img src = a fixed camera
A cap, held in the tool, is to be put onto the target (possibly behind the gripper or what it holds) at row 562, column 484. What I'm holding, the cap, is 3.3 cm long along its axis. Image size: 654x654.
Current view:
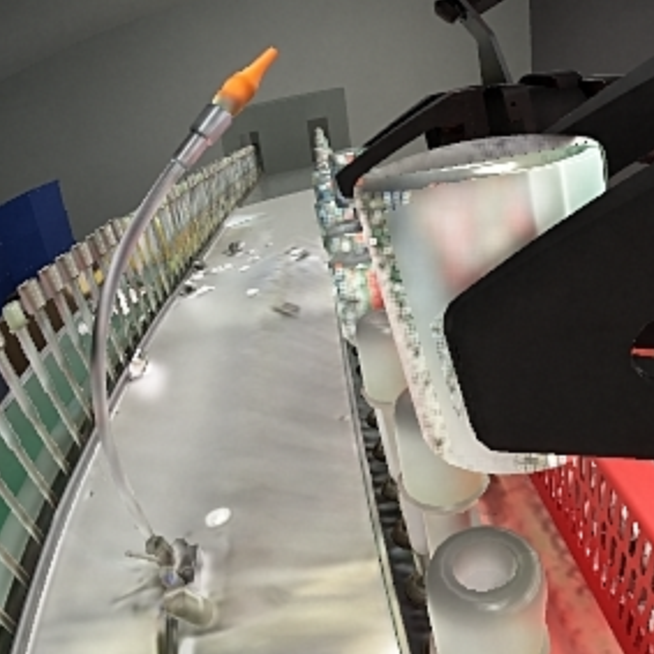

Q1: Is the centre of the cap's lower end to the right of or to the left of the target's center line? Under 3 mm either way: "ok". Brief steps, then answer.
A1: Leading end at (519, 408), target at (484, 562)
Gap along the axis ≈ 27.4 mm
Pushed straight on, it lands at (516, 547)
Its miss has a component of 31.5 px to the right
Scale that way ≈ 6.16 px/mm
Offset = 31.5 / 6.16 = 5.1 mm
So: right
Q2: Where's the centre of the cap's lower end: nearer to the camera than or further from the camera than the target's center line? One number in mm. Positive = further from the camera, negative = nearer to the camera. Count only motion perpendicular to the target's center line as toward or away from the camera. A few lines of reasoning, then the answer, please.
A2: Leading end at (519, 408), target at (484, 562)
Gap along the axis ≈ 27.4 mm
Pushed straight on, it lands at (516, 547)
Its miss has a component of 15.1 px further from the camera
Scale that way ≈ 4.76 px/mm
Offset = 15.1 / 4.76 = 3.2 mm
So: 3.2
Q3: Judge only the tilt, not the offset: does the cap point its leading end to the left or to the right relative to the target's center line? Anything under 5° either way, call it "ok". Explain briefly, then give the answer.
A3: Leading end at (519, 408)
30 mm back along its center line: (478, 171)
If it were straight, that would be at (519, 168)
The difference has a component of 41.2 px to the left
At about 9.93 px/mm, that's 41.2 / 9.93 = 4.1 mm
Its upper end leans asin(4.1 / 30) = 8° that way, so its leading end points to the right
So: right
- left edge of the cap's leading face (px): (422, 421)
